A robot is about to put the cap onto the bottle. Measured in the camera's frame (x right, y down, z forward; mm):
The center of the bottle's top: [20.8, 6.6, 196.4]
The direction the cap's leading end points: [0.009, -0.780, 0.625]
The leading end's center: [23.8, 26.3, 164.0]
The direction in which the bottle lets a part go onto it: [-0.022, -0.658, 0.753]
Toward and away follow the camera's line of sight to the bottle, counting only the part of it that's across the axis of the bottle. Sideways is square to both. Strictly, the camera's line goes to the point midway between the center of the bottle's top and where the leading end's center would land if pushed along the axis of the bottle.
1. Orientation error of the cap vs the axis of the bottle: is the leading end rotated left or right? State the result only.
Right
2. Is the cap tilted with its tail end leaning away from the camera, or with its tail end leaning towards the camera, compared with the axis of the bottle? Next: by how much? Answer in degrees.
Away, 10°
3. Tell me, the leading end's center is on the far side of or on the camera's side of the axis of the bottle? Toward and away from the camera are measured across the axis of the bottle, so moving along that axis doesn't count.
Camera's side
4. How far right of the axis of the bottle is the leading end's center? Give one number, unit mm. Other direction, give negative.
3.4
